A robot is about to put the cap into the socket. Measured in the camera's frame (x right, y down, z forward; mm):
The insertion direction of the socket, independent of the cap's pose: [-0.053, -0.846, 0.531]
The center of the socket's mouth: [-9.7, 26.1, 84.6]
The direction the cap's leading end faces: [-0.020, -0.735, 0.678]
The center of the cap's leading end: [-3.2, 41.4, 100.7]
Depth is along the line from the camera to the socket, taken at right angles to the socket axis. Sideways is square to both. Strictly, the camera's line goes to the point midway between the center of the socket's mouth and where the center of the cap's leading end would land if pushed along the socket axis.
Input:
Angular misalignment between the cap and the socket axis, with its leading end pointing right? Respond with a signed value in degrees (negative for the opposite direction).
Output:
2
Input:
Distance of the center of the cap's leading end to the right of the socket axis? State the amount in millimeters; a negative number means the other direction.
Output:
7.5
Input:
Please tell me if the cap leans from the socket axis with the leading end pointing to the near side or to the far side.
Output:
far side
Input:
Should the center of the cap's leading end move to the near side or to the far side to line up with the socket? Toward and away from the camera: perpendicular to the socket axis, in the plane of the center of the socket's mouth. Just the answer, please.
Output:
near side
